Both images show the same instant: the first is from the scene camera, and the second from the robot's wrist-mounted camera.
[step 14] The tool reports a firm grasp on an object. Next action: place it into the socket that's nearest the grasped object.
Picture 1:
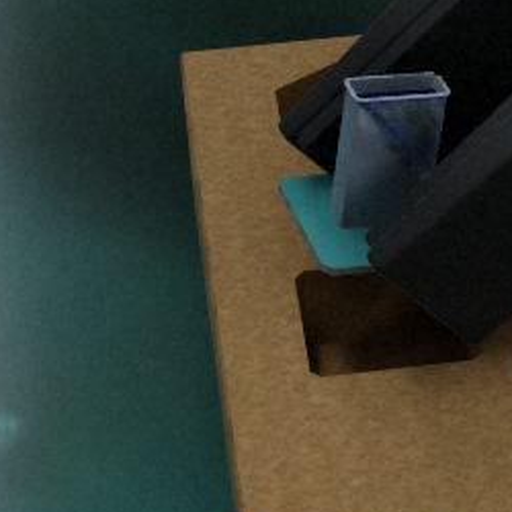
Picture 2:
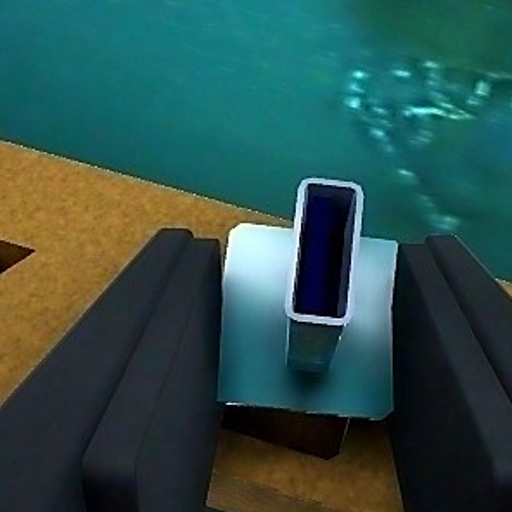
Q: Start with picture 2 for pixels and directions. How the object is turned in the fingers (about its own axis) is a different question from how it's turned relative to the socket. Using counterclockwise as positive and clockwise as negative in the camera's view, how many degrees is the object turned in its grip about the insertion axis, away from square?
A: -5°

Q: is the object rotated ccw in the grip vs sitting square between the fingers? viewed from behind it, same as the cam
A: no

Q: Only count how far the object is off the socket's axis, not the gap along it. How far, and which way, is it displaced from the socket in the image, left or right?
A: 3.3 mm right

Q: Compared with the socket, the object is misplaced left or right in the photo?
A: Right

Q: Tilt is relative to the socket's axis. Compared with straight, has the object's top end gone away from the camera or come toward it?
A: Toward

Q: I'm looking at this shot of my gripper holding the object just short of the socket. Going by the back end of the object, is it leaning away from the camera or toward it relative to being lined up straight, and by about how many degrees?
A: Toward the camera, 10°

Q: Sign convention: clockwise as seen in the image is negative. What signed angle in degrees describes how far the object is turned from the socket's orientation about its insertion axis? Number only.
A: 11

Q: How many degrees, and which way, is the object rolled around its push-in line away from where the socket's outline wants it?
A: 11° counterclockwise.
